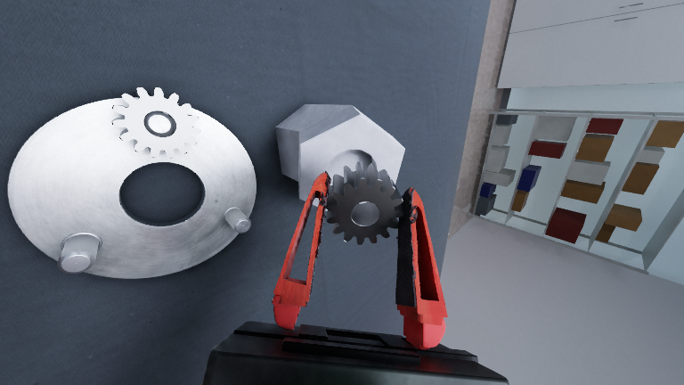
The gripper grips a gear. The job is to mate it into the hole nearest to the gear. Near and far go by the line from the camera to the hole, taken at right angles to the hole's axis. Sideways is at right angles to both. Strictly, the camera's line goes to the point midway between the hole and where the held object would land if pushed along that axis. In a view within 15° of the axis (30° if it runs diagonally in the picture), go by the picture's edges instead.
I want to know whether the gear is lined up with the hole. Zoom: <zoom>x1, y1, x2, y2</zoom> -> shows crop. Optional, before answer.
<zoom>260, 80, 440, 260</zoom>
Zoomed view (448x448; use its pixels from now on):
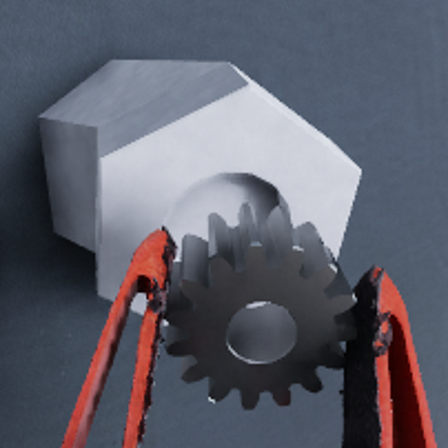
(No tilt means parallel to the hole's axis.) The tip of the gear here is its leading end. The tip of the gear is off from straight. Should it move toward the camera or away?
toward
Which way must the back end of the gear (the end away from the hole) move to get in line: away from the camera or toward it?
Away from the camera
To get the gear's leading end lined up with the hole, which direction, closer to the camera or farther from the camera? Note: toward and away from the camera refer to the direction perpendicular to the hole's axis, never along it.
Farther
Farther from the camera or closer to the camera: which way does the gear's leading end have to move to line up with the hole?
Farther
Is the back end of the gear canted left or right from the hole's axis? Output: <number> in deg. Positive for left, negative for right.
6
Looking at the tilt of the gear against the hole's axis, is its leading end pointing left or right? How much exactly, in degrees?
Right, 6 degrees
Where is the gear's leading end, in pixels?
(251, 280)
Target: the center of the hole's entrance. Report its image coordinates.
(227, 234)
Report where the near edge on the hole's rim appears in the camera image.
(202, 178)
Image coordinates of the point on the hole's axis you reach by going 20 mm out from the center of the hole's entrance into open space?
(240, 266)
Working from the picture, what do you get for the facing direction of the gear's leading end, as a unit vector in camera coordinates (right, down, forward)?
[-0.01, -0.45, 0.89]
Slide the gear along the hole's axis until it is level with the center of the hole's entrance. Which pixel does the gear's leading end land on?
(216, 203)
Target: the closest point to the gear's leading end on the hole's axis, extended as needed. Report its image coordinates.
(262, 315)
